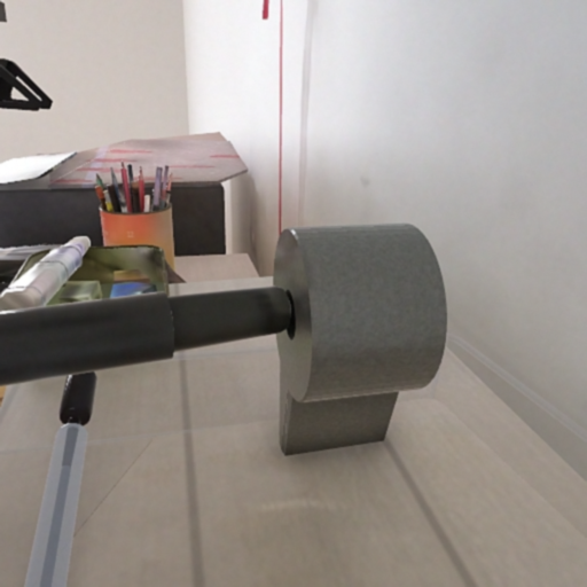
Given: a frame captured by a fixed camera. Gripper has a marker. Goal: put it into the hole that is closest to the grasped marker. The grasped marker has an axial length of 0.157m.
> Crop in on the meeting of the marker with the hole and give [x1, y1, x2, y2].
[90, 150, 370, 430]
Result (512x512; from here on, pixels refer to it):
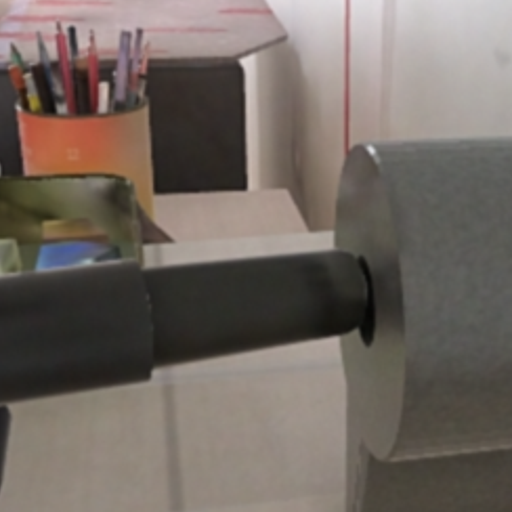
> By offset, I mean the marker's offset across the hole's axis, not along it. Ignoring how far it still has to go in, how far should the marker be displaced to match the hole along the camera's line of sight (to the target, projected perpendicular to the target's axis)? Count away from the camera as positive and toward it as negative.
+3.0 mm
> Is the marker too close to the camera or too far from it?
Too close
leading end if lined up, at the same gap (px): (354, 301)
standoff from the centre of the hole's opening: 1.5 mm
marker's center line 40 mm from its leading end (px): (78, 328)
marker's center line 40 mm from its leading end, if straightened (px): (75, 308)
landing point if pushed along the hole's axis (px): (367, 287)
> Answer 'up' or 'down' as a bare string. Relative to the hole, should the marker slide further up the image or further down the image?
down
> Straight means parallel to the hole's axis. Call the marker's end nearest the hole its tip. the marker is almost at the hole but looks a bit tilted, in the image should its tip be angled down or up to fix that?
its tip should be angled down.
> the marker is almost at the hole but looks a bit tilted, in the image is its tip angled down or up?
its tip is angled up.
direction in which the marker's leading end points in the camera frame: [0.90, -0.12, 0.42]
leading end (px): (357, 288)
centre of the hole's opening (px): (364, 301)
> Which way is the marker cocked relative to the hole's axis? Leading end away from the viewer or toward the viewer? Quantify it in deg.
away, 11.9°
